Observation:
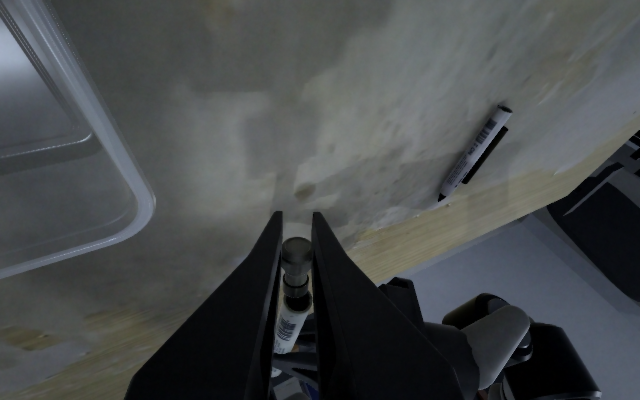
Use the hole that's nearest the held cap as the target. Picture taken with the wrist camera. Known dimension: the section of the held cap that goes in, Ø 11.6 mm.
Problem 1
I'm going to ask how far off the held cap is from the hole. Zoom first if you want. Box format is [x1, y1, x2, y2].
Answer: [220, 200, 360, 340]
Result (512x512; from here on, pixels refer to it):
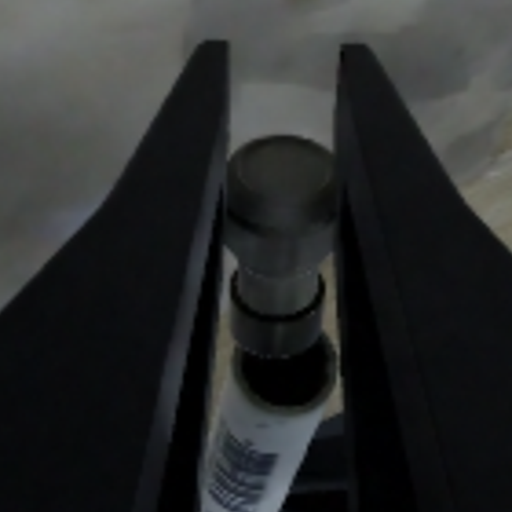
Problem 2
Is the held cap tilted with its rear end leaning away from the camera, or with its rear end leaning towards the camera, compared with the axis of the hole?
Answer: Away
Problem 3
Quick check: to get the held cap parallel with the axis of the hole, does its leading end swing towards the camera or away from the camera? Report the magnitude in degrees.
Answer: Away, 13°
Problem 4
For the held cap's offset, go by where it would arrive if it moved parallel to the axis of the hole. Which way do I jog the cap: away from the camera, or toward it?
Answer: away
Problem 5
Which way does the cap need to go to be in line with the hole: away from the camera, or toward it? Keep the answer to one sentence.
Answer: It needs to go away from the camera.
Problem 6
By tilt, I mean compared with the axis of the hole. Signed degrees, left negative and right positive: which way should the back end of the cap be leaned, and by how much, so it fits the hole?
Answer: +11°
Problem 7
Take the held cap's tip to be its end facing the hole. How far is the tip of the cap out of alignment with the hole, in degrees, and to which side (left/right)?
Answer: 11 degrees, right
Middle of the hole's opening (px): (286, 362)
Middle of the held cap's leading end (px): (275, 322)
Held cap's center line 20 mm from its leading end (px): (282, 198)
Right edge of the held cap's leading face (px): (321, 332)
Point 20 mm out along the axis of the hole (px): (313, 288)
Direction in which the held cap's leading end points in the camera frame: [-0.08, 0.86, 0.51]
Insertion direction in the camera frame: [-0.22, 0.68, 0.70]
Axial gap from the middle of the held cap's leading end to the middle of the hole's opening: 14 mm
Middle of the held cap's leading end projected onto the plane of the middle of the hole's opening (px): (258, 374)
